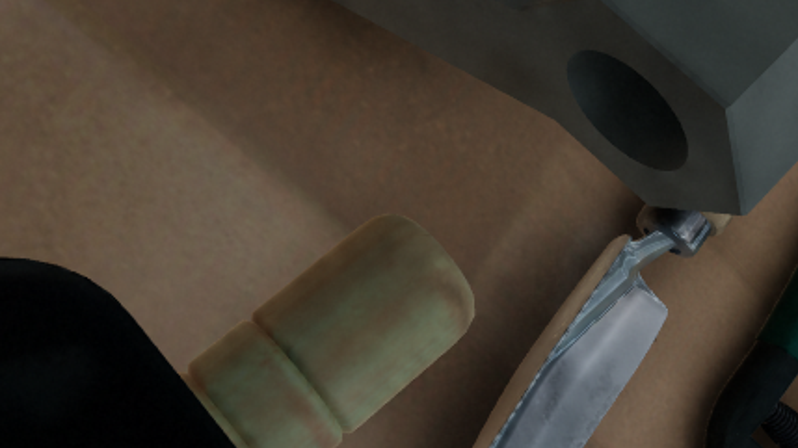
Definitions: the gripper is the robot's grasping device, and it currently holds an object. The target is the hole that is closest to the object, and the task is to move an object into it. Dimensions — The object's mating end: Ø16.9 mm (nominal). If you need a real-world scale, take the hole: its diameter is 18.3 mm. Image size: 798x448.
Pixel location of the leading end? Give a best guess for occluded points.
[439, 257]
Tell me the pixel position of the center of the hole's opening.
[625, 111]
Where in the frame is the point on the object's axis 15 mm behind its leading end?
[337, 342]
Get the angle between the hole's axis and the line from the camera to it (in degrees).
63.7
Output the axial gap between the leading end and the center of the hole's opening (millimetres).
27.8
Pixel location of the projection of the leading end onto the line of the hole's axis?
[461, 270]
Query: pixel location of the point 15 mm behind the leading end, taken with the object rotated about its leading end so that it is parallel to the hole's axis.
[343, 349]
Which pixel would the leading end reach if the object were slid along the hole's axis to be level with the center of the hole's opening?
[600, 103]
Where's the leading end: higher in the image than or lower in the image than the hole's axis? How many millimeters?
2.8 mm higher
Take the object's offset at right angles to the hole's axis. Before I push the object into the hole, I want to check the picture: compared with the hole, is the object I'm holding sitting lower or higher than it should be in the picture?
higher
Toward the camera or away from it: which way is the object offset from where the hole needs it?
Away
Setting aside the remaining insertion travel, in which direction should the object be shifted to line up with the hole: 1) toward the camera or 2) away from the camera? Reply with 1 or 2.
1
